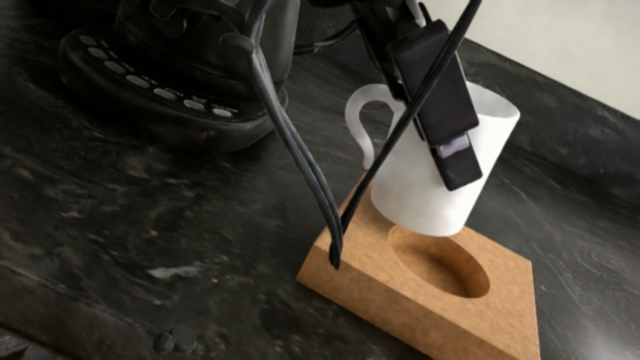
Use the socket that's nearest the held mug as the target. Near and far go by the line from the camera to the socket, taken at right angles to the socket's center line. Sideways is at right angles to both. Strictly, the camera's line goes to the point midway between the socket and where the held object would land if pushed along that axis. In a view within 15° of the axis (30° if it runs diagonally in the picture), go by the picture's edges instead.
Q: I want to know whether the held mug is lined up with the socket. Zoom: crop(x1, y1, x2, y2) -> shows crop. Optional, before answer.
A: crop(300, 120, 540, 360)
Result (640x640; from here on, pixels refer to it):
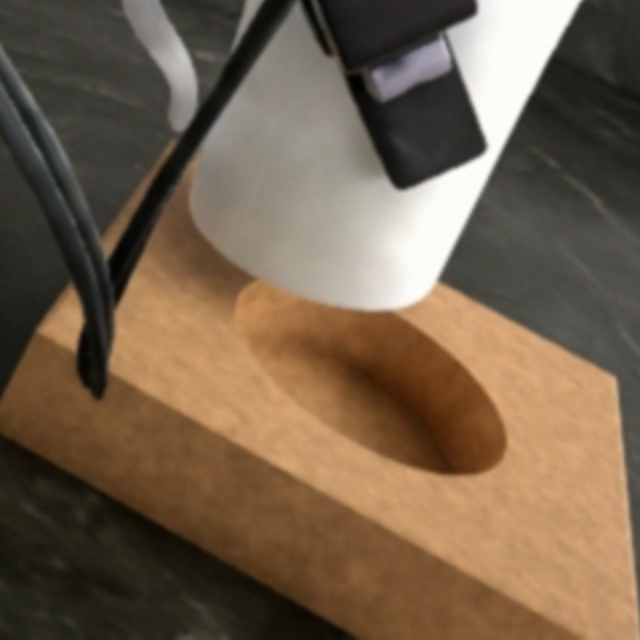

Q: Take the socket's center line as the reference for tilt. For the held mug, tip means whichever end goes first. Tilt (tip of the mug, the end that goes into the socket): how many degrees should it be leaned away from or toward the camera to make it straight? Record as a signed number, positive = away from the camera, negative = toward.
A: -4°

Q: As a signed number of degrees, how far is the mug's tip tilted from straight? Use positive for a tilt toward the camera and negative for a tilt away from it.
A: -4°

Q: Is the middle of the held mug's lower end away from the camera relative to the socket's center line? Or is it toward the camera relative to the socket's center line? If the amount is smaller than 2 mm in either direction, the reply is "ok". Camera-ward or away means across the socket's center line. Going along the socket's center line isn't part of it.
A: away

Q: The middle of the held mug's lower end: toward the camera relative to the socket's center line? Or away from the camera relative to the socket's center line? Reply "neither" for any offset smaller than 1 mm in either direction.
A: away

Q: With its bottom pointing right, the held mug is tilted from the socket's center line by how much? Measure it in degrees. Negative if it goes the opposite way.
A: 8

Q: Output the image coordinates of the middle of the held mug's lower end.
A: (308, 240)

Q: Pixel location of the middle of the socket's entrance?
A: (371, 369)

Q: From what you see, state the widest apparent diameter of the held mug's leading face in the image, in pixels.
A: 256 px

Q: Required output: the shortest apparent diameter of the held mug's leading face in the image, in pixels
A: 111 px

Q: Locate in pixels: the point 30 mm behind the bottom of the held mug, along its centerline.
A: (349, 136)

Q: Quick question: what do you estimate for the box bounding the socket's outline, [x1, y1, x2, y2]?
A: [235, 276, 506, 475]

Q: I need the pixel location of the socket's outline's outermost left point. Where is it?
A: (242, 290)

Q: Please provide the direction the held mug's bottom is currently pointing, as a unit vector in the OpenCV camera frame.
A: [-0.25, 0.86, 0.44]

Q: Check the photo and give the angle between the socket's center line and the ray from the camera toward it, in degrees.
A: 64°

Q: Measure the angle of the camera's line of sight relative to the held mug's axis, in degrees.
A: 64°

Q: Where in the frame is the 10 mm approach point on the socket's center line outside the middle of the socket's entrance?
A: (391, 336)

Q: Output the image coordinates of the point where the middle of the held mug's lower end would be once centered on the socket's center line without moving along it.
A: (392, 334)

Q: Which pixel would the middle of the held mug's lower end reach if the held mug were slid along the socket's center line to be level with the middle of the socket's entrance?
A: (289, 273)

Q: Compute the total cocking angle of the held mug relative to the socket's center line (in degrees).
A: 8°
